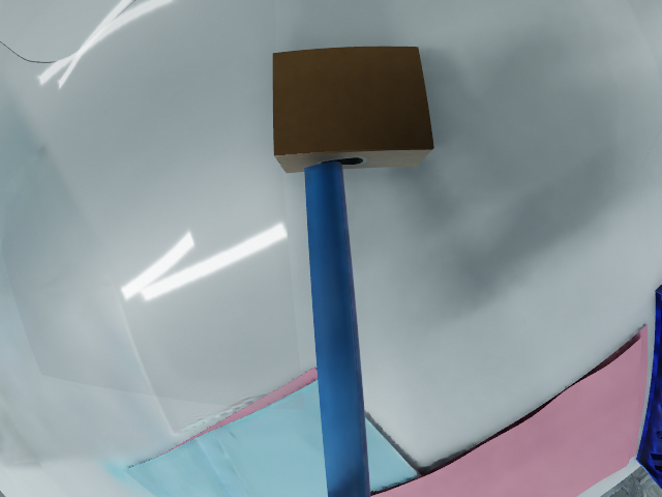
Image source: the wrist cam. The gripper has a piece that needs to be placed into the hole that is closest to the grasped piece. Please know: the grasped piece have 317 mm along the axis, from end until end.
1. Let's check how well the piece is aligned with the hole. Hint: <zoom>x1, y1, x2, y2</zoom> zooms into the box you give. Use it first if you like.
<zoom>270, 120, 400, 250</zoom>
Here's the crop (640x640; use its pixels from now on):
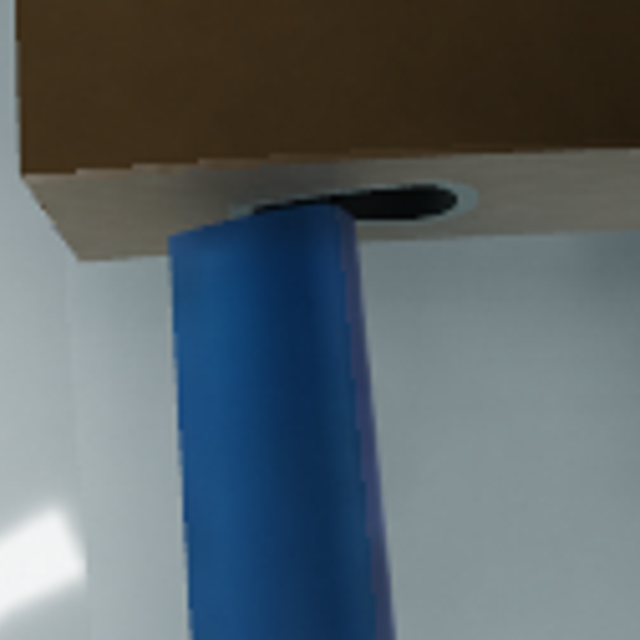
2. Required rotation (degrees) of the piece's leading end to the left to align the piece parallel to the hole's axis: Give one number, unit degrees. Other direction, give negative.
-1
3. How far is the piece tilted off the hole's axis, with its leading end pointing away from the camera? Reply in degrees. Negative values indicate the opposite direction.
15
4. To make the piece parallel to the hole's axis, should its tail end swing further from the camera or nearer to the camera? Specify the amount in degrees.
Further, 15°
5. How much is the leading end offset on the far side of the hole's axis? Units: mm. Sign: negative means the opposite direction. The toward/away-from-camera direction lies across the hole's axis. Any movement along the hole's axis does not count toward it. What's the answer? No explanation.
-5.3
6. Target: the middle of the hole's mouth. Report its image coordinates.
(354, 206)
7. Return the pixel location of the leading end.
(263, 236)
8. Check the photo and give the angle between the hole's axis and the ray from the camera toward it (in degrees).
75°
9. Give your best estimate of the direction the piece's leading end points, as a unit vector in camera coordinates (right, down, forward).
[-0.08, -0.96, 0.27]
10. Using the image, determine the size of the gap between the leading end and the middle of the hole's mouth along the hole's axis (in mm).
3.1 mm
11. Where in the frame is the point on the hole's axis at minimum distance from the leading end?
(357, 248)
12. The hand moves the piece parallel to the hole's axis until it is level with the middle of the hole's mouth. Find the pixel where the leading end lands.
(260, 193)
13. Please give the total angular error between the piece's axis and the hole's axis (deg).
15°
